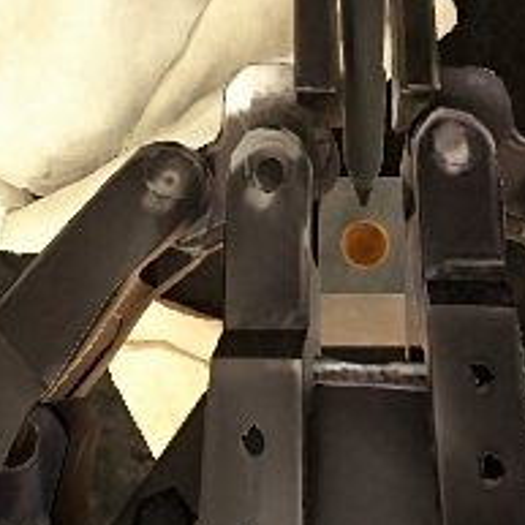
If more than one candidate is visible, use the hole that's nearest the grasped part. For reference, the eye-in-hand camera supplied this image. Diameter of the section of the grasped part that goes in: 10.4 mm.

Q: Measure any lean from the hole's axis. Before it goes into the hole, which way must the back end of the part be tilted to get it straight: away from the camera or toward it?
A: The back end must be tilted 8° toward the camera.
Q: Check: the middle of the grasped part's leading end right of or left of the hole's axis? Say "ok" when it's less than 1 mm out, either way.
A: ok
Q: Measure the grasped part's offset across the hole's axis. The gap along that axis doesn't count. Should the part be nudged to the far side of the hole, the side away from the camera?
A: No
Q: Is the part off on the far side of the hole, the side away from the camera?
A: Yes
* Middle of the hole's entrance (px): [365, 243]
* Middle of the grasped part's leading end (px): [363, 203]
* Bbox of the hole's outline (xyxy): [343, 223, 386, 265]
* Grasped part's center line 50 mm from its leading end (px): [363, 71]
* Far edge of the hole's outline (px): [365, 222]
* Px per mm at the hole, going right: 3.6
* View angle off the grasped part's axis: 36 degrees
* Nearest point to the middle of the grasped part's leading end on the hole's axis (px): [365, 227]
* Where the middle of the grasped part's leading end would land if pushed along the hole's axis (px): [363, 220]
